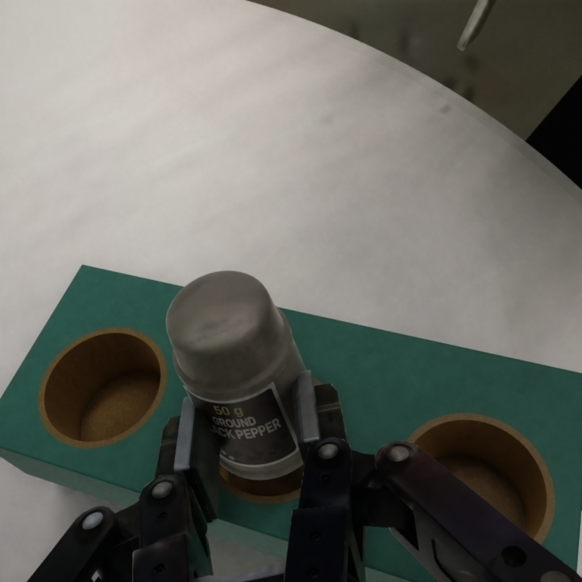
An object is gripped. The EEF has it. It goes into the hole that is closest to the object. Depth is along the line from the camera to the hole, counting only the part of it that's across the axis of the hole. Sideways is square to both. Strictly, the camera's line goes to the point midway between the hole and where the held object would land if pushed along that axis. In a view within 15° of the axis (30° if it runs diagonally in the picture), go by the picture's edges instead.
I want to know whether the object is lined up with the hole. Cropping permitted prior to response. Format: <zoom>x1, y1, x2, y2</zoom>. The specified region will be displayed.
<zoom>70, 242, 410, 582</zoom>
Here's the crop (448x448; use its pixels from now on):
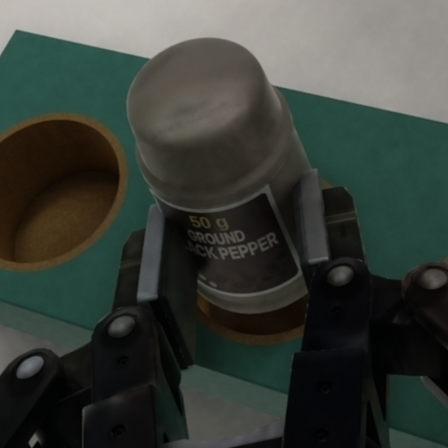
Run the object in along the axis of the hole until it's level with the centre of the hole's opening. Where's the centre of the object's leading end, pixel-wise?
(263, 249)
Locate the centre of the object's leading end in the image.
(259, 240)
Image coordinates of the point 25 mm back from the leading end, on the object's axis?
(239, 191)
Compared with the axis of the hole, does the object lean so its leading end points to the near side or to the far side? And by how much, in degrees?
8.8 deg to the near side
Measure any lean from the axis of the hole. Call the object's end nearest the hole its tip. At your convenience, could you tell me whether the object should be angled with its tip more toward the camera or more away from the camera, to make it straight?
Away
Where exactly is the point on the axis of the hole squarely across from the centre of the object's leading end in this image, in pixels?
(261, 239)
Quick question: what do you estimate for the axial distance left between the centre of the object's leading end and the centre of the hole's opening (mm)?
6.9
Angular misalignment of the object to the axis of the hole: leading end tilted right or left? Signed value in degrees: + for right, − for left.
0.6
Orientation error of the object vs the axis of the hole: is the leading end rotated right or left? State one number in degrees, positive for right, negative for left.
0.6
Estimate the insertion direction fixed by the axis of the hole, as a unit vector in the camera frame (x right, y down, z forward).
[0.12, 0.56, 0.82]
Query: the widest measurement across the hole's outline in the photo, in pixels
172
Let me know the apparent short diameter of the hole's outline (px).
159
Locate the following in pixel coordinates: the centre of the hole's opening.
(265, 249)
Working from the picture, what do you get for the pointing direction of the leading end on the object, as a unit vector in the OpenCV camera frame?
[0.18, 0.66, 0.73]
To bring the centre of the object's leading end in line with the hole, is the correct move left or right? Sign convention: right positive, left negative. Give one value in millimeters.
0.6
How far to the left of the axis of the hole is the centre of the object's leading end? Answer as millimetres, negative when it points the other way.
0.6
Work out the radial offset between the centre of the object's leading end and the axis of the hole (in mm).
0.6
